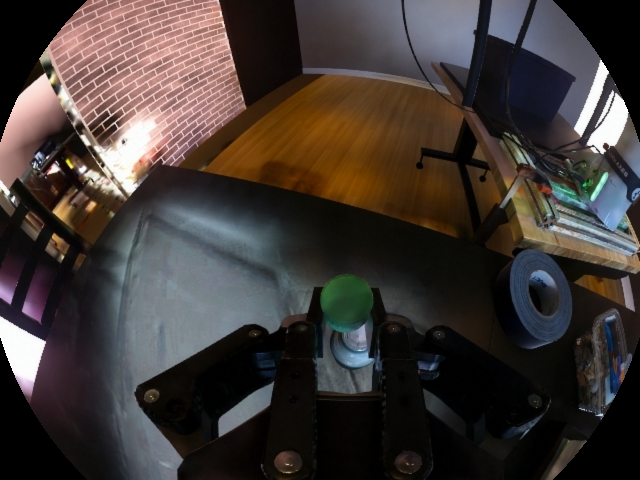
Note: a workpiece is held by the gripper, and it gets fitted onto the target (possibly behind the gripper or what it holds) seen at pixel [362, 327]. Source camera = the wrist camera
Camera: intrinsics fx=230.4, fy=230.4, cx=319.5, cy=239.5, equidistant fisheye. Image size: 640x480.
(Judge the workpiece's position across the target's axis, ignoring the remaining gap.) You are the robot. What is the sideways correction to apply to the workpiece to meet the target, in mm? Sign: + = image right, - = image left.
+10.3 mm

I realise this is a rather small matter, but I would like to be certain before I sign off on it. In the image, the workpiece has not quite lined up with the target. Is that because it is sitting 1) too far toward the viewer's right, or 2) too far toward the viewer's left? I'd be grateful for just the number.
2

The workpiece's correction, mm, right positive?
10.3 mm

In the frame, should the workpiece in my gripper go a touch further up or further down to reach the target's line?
down

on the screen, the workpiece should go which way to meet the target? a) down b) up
a

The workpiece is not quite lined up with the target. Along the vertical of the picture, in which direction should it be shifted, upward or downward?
Downward
